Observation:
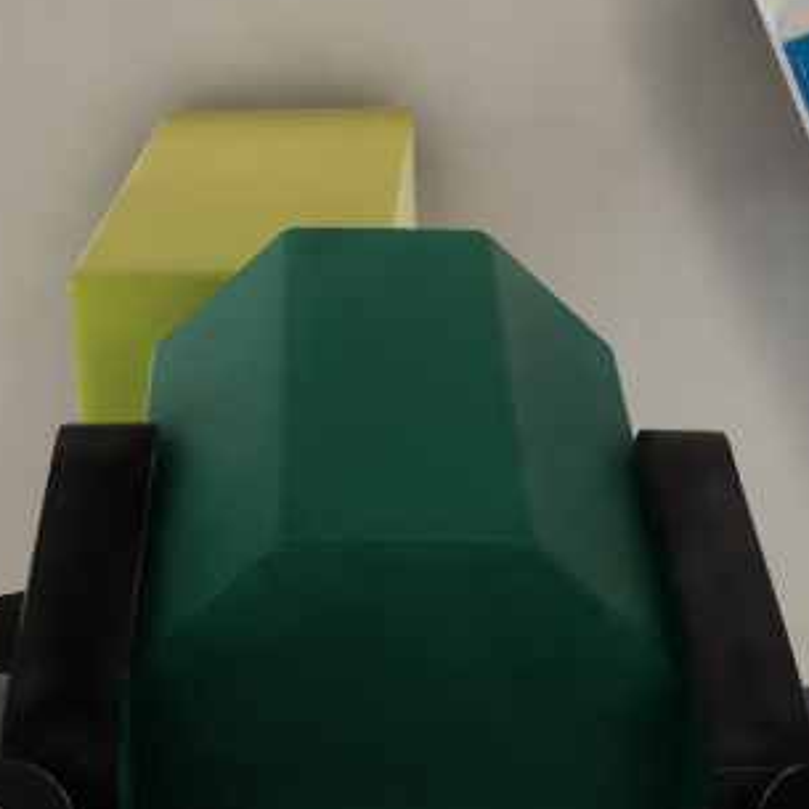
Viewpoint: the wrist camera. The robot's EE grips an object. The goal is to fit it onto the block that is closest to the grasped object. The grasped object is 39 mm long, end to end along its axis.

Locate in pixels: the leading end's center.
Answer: [383, 425]
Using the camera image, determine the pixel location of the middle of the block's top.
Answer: [231, 421]
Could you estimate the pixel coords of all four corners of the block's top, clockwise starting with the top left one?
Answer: [62, 275], [386, 271], [395, 561], [87, 561]
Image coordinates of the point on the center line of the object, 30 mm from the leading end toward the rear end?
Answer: [398, 671]
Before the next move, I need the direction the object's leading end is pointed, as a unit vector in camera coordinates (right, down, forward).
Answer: [-0.02, -0.51, 0.86]
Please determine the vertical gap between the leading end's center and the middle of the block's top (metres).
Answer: 0.0225 m
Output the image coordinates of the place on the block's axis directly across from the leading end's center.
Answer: [199, 527]
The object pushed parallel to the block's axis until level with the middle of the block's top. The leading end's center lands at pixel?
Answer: [397, 327]
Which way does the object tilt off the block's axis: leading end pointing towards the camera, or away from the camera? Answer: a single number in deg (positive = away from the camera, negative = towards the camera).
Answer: -10
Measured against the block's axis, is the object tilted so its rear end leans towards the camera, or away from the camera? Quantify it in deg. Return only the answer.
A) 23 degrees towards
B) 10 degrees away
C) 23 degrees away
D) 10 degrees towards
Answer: B
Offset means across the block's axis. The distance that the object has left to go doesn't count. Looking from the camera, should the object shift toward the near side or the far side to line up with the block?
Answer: Far side
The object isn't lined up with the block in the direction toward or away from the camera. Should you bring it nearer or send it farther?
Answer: Farther
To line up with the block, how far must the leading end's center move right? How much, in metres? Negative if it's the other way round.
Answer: -0.0131
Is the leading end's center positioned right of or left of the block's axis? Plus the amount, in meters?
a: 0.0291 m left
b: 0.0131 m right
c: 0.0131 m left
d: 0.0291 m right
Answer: b
